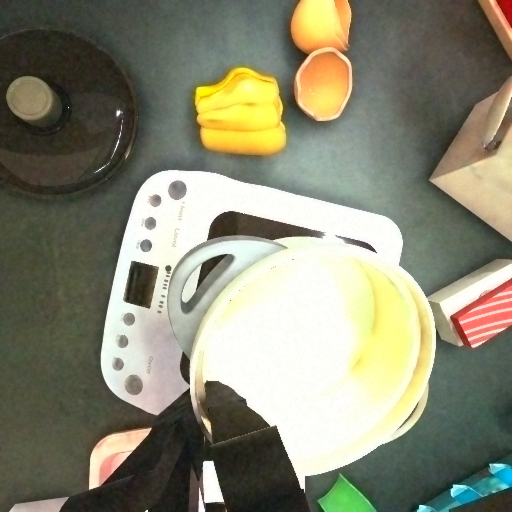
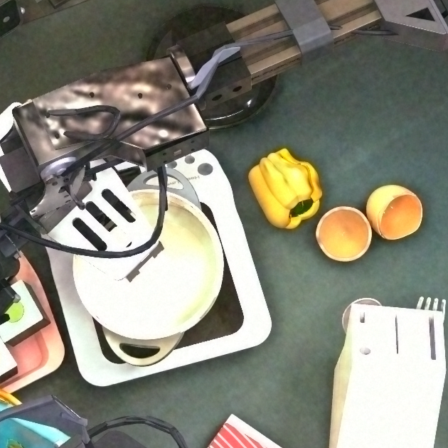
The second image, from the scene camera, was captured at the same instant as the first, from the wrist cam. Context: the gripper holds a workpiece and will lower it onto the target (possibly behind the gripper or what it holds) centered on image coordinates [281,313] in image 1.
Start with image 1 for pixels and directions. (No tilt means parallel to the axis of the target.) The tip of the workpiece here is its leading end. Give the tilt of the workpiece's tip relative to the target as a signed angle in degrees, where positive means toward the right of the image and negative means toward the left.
-6°

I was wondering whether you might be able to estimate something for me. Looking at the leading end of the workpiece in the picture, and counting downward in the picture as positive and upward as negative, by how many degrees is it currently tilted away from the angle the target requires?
-14°

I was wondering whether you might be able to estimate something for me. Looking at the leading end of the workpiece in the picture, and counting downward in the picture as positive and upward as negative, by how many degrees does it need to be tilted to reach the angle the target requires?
+14°

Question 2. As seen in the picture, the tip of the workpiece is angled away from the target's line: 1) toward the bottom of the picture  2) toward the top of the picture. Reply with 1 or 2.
2
